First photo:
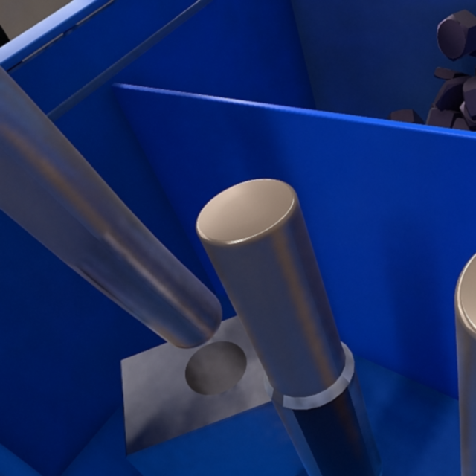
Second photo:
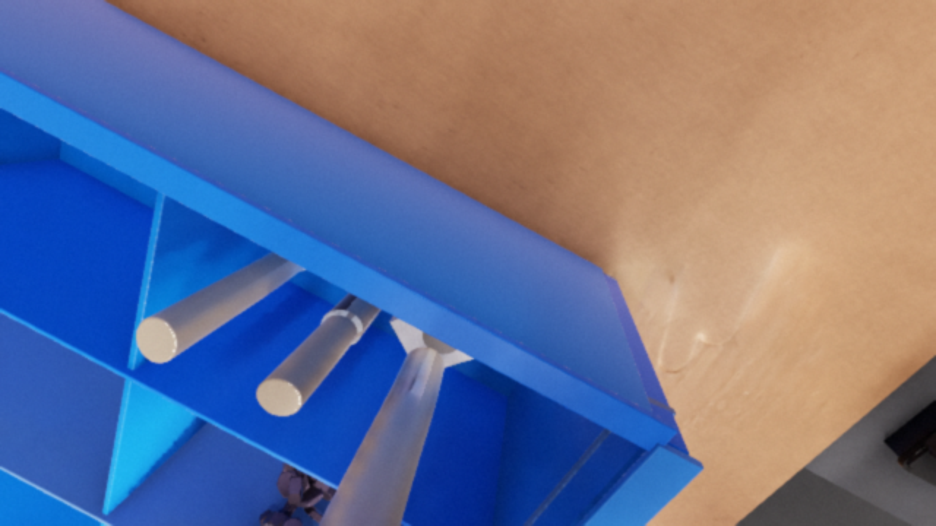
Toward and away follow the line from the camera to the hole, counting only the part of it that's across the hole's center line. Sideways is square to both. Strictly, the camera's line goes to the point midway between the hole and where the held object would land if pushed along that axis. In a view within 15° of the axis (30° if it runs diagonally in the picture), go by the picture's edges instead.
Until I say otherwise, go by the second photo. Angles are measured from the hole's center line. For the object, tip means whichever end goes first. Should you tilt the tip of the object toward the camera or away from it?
toward
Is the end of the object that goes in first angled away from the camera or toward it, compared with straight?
away
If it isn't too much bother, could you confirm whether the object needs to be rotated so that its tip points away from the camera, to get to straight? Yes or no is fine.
No
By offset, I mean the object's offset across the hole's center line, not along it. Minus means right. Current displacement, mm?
2.3 mm
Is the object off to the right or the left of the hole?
It's off to the left.
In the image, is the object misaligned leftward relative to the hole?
Yes
